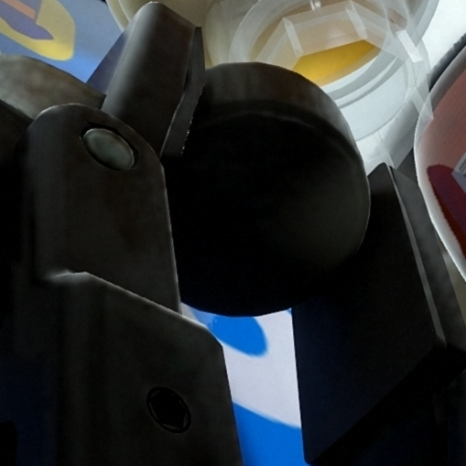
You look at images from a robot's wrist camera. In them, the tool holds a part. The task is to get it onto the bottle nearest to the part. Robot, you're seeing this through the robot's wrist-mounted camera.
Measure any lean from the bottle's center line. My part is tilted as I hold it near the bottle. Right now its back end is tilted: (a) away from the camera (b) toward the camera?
b
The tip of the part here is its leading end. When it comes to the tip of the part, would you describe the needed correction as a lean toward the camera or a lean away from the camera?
Toward
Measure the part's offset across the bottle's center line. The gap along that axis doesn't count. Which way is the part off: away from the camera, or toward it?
away
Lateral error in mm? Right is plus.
-15.4 mm
